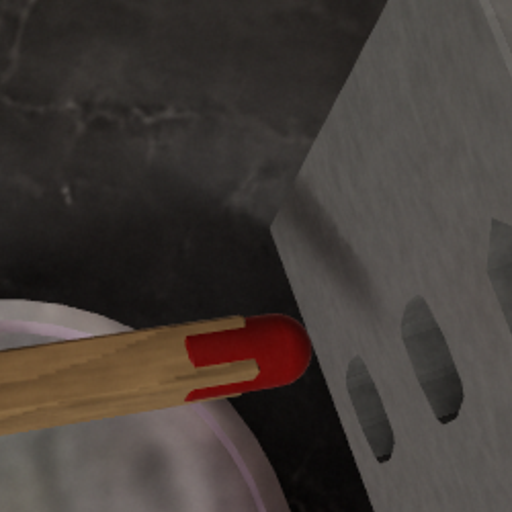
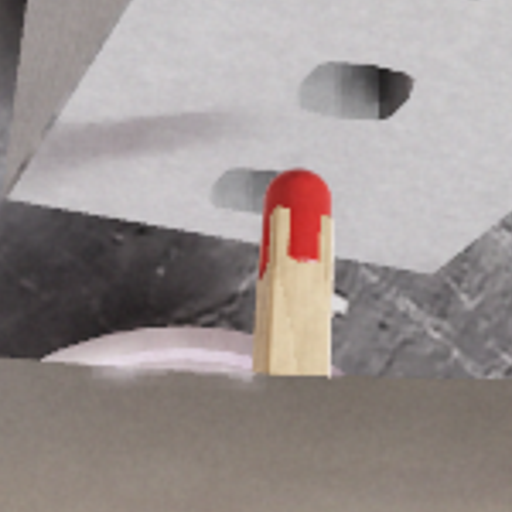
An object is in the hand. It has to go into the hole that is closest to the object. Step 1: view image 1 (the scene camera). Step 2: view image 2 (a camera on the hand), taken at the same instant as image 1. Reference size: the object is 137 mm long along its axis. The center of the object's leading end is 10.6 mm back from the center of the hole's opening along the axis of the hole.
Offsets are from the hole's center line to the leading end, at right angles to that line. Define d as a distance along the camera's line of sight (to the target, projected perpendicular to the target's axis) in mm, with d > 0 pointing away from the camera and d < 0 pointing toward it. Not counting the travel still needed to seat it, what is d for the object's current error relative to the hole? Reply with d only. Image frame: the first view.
2.7
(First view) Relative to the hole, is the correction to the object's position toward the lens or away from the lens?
Toward the lens
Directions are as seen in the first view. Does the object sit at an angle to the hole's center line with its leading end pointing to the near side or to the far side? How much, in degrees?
12° to the far side
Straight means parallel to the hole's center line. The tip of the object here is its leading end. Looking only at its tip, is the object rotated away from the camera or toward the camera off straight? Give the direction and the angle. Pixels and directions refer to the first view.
Away from the camera, 12°
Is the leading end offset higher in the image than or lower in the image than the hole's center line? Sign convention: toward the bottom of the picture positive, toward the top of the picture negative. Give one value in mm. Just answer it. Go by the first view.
-5.2
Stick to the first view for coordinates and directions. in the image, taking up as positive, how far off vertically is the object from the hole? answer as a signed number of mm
+5.2 mm
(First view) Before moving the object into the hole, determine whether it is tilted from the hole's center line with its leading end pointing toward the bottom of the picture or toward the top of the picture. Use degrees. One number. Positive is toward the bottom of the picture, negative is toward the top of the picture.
8
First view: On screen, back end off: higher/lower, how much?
Higher, 8°
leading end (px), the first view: [308, 344]
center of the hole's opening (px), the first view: [430, 360]
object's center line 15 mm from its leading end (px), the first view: [167, 366]
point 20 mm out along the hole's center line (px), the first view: [241, 423]
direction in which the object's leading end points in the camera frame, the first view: [0.92, -0.13, 0.37]
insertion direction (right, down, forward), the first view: [0.94, -0.29, 0.19]
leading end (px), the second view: [299, 176]
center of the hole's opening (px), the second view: [354, 92]
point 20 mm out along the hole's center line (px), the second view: [354, 258]
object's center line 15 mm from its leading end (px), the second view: [294, 290]
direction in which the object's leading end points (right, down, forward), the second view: [-0.04, -0.71, 0.71]
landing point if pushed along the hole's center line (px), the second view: [301, 90]
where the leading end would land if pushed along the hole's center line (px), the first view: [405, 313]
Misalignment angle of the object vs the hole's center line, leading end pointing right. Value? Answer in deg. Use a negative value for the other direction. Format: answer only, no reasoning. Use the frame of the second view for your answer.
1
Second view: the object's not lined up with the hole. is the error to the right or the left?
to the left
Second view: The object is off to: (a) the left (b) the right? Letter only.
a
